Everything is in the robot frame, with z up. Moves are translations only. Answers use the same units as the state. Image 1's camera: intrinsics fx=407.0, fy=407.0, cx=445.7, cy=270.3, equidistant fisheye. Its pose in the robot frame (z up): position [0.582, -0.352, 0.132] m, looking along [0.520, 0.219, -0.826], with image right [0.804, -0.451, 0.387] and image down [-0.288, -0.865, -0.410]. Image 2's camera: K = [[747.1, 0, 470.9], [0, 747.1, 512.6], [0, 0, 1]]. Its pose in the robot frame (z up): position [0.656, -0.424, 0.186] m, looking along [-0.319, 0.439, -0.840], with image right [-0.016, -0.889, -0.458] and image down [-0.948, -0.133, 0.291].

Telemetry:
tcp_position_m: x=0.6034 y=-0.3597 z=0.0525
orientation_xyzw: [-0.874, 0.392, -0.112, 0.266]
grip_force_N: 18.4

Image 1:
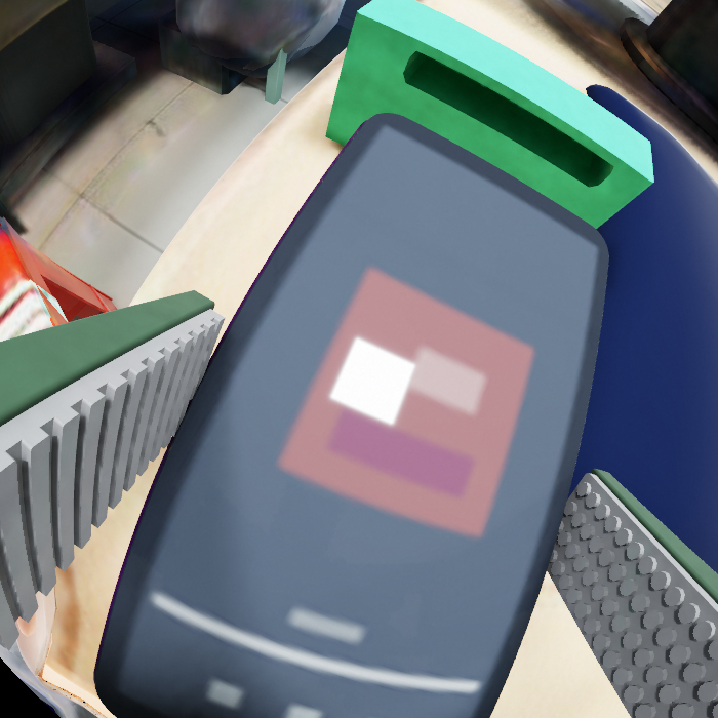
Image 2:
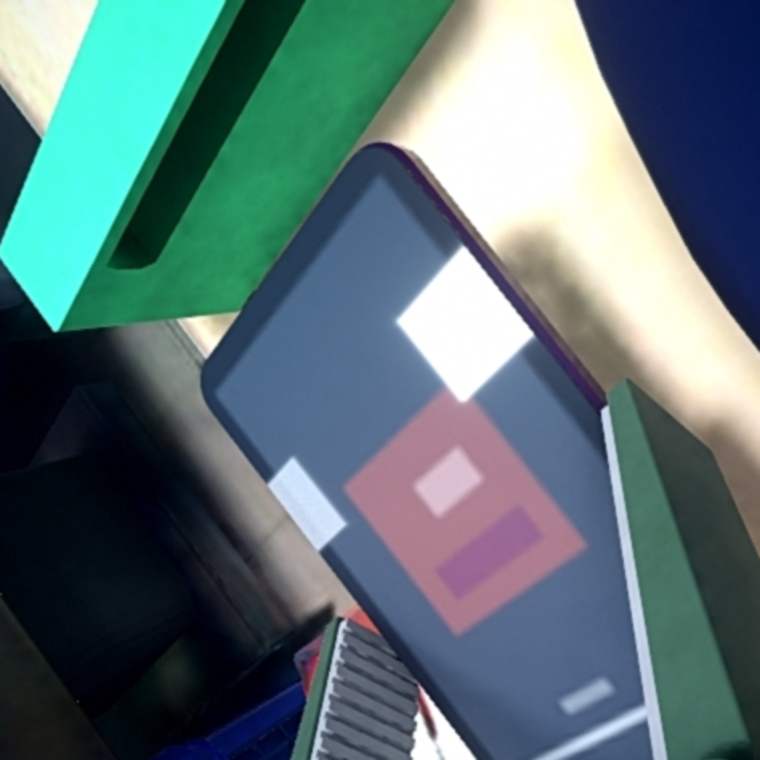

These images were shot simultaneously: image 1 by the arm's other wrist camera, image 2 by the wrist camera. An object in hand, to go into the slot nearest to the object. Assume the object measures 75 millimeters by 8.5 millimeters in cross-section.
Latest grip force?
18.4 N
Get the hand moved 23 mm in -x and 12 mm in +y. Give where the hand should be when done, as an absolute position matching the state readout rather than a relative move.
x=0.5804 y=-0.3477 z=0.0525
